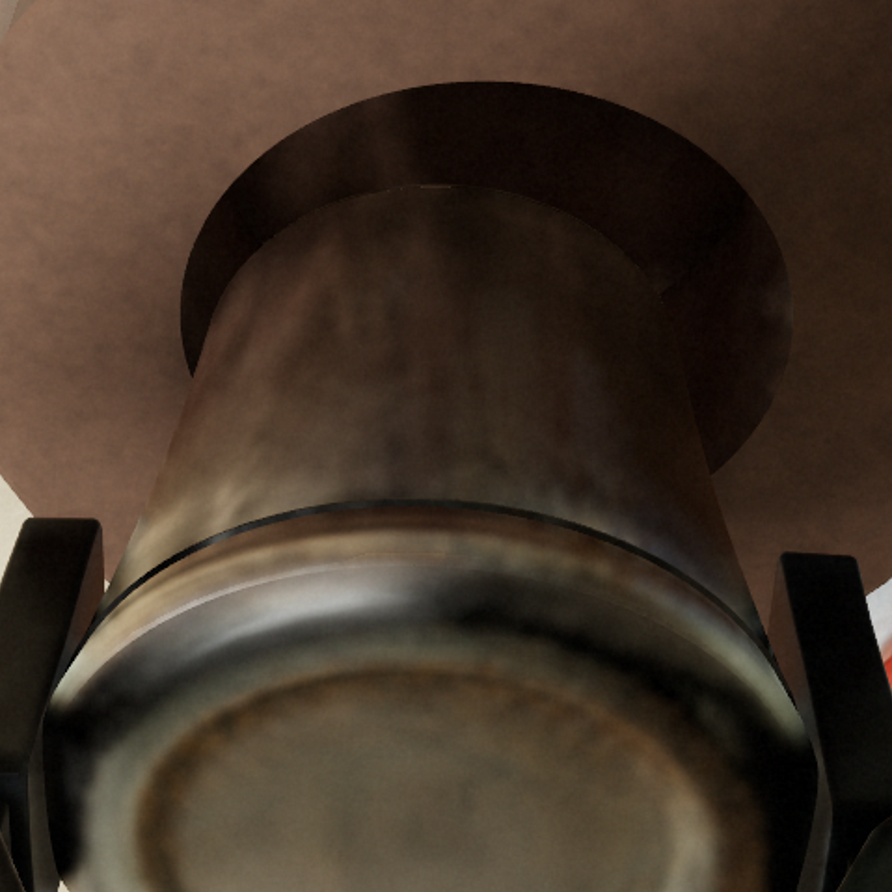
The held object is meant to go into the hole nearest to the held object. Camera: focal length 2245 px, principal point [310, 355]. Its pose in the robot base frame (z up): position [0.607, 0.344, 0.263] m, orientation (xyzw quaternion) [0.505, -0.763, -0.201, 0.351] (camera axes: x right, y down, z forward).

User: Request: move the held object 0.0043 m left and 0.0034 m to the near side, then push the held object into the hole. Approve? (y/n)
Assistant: No. That move goes the wrong way. Move the held object 0.0043 m right and 0.0034 m to the near side. Then guide it straight in.
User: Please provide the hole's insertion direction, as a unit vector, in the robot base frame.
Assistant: [-0.17, -0.36, -0.91]
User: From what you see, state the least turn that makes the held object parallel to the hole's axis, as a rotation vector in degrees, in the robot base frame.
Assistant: [0, -1, 0]
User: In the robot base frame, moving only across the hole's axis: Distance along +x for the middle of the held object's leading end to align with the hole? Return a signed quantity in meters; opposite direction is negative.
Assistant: 0.0024
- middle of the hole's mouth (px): [483, 335]
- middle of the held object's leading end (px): [440, 373]
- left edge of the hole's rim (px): [180, 326]
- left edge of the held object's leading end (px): [204, 366]
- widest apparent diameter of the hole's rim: 611 px
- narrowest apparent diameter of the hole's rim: 465 px
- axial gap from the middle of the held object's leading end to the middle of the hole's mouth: 0.0022 m
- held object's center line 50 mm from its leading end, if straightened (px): [425, 752]
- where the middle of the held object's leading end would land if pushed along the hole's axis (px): [441, 359]
